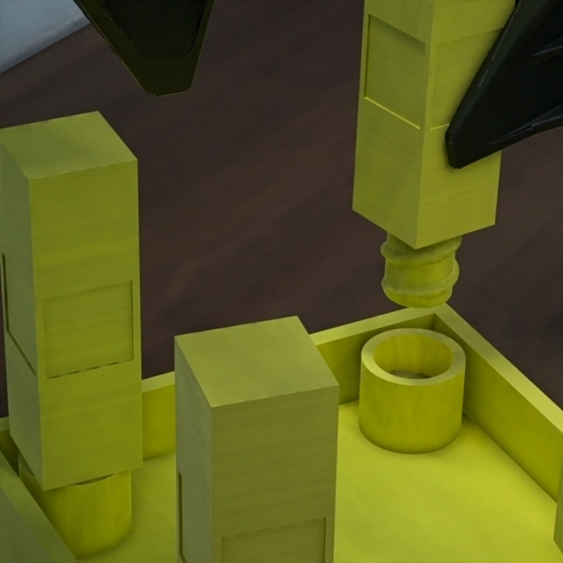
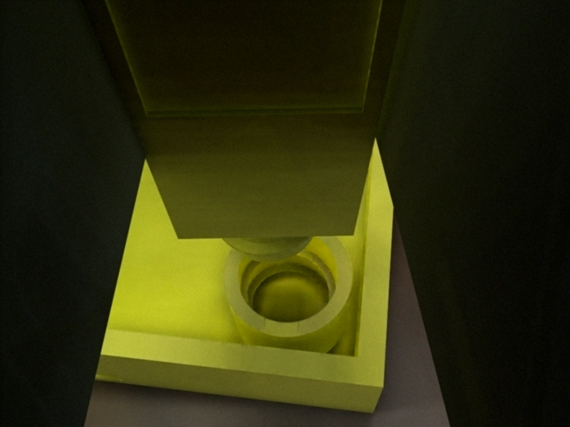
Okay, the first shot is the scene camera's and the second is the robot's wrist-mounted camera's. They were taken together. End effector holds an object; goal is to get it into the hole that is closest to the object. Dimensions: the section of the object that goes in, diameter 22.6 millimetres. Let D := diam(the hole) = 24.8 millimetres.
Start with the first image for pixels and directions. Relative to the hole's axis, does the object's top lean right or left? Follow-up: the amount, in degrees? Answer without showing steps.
1° right

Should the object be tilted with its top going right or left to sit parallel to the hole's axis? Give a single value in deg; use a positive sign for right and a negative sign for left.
-1

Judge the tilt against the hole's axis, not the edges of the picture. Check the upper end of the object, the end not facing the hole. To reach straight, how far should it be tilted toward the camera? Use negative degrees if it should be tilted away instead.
3°

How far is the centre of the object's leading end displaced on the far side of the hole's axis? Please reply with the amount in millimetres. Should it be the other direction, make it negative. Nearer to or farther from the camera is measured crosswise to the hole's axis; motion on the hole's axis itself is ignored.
-3.5

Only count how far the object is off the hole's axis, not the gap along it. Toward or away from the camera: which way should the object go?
Away from the camera
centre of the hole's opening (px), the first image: [413, 356]
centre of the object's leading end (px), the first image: [416, 292]
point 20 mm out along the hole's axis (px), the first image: [416, 301]
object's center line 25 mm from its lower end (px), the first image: [422, 217]
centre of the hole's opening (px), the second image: [287, 274]
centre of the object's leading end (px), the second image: [270, 219]
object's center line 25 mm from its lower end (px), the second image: [266, 161]
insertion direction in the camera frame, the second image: [0.04, 0.47, 0.88]
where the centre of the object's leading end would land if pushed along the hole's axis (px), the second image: [276, 266]
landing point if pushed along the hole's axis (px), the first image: [412, 362]

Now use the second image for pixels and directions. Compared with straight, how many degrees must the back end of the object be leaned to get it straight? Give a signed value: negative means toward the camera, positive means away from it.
+3°
